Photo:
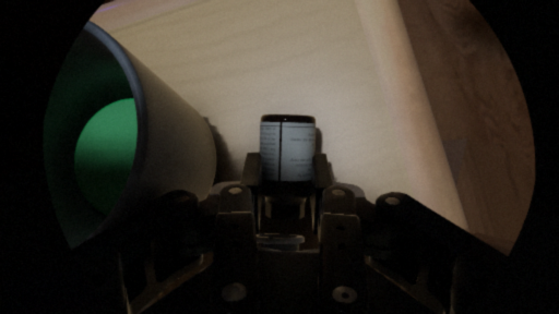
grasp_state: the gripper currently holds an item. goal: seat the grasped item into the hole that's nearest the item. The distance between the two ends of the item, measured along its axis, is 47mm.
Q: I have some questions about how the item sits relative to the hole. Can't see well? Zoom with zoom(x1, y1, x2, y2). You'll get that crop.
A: zoom(190, 60, 380, 250)
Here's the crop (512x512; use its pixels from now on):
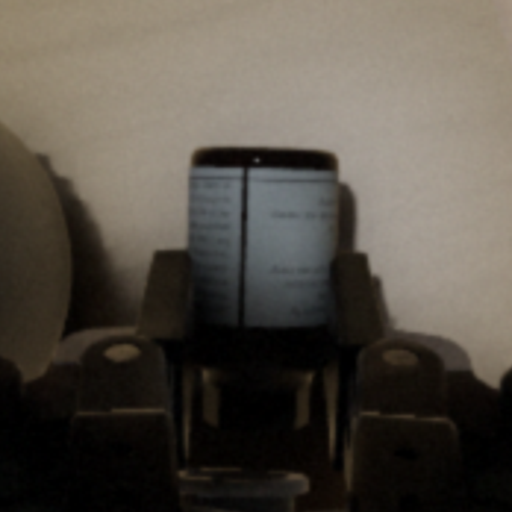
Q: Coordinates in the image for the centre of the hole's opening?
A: (236, 474)
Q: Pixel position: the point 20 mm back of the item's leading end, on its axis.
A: (259, 307)
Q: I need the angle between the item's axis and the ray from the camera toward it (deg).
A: 77.5
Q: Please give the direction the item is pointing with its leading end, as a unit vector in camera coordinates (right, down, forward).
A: [-0.03, 1.00, 0.07]
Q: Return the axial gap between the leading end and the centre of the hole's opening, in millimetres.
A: 9.2
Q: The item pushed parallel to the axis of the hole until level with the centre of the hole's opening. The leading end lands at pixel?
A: (254, 475)
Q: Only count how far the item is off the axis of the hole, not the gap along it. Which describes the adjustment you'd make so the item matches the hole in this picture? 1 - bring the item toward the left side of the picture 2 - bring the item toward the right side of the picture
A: 1
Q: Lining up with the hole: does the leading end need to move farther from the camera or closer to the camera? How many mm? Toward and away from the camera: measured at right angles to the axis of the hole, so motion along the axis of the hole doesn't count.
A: Hard to tell from this view: somewhere between 8.0 mm closer and 17.0 mm farther. I'd look again from closer, or from another side.
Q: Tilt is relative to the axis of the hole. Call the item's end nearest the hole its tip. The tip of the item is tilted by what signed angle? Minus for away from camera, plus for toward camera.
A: -10.5°
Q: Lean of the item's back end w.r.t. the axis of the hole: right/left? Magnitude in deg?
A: 0.5° right
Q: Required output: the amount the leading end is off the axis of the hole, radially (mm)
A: 3.2
